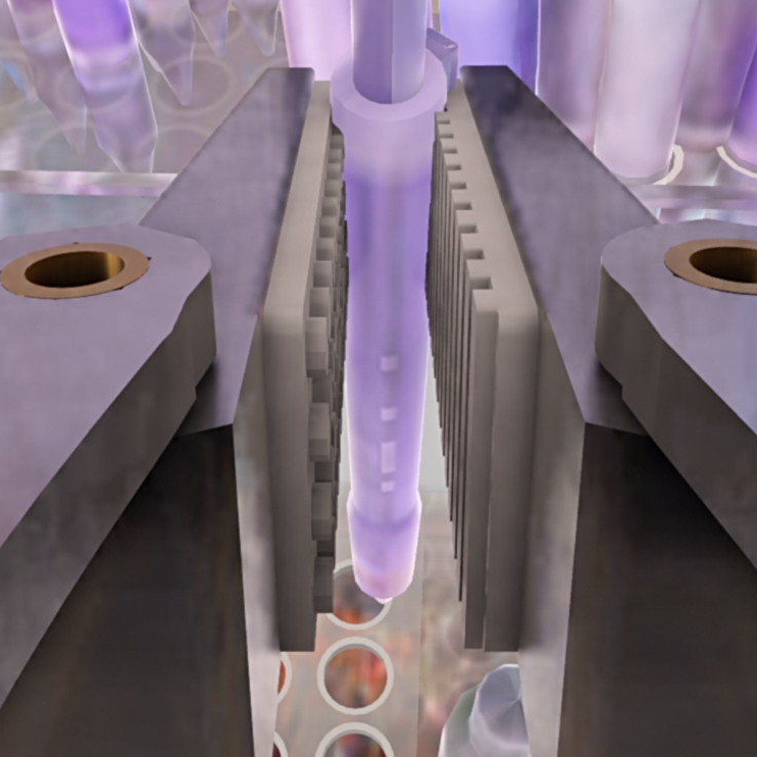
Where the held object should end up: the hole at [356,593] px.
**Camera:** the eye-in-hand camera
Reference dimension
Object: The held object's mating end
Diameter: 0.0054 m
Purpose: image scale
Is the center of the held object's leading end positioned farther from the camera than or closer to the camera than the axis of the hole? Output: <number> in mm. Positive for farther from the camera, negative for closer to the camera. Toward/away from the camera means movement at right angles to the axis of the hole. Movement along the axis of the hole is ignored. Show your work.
Lower end at (383, 600), hole at (356, 593)
Gap along the axis ≈ 0.7 mm
Pushed straight in, it lands at (383, 601)
Its miss has a component of 9.6 px closer to the camera
Scale that way ≈ 5.23 px/mm
Offset = 9.6 / 5.23 = 1.8 mm
Final answer: -1.8

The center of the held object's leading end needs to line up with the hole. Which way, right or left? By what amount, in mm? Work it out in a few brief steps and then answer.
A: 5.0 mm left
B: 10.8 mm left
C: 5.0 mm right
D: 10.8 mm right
Lower end at (383, 600), hole at (356, 593)
Gap along the axis ≈ 0.7 mm
Pushed straight in, it lands at (383, 601)
Its miss has a component of 26.7 px right
Scale that way ≈ 5.36 px/mm
Offset = 26.7 / 5.36 = 5.0 mm
Final answer: A

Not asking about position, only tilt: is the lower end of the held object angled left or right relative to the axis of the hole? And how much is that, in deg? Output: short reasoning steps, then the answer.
Lower end at (383, 600)
50 mm back along its center line: (384, 488)
If it were straight, that would be at (380, 480)
The difference has a component of 3.4 px right
At about 6.77 px/mm, that's 3.4 / 6.77 = 0.5 mm
Its upper end leans asin(0.5 / 50) = 1° that way, so its lower end points left
Final answer: Left, 1°

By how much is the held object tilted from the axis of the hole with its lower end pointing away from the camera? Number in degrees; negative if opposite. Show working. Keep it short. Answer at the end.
If it were straight, the held object would be seen about 20° from end-on
It's seen about 19° from end-on
Its upper end leans 20 - 19 = 1° closer to the camera, so its lower end points farther from the camera
Final answer: 1

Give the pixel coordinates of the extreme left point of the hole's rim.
(325, 595)

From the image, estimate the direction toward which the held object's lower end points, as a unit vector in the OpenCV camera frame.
[0.02, 0.56, 0.83]

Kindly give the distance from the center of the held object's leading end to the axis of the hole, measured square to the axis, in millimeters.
5.3 mm
